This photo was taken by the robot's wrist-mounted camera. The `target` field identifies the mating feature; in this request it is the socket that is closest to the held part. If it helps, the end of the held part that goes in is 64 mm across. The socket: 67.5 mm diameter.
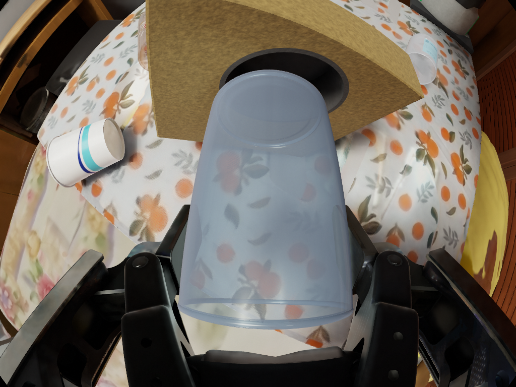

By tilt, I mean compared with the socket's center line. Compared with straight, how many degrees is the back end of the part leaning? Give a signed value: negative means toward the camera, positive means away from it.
-14.5°

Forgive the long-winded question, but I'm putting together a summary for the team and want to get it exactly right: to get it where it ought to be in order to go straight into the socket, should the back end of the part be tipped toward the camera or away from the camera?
Away

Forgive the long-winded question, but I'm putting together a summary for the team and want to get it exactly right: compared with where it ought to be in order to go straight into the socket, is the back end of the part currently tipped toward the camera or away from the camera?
Toward

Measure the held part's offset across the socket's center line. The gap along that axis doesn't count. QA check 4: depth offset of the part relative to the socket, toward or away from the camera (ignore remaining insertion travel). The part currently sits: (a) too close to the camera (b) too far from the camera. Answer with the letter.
b

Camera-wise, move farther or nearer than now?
Nearer

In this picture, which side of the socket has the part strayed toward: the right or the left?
It has strayed toward the left.

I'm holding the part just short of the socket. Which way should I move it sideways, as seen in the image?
Right.
